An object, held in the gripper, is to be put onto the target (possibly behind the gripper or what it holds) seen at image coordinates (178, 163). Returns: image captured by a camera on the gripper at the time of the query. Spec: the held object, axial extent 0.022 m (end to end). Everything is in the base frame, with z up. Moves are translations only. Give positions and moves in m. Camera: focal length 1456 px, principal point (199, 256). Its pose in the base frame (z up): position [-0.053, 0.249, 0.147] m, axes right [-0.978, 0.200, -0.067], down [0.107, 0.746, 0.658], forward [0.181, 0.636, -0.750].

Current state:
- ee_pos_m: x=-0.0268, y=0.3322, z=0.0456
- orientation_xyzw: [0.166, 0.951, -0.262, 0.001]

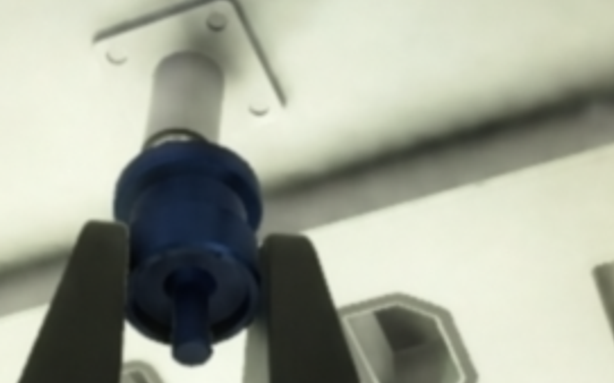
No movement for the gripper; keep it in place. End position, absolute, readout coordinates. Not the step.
x=-0.0268, y=0.3322, z=0.0456
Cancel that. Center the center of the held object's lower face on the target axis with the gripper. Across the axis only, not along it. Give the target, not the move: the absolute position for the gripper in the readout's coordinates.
x=-0.0237, y=0.3376, z=0.0456
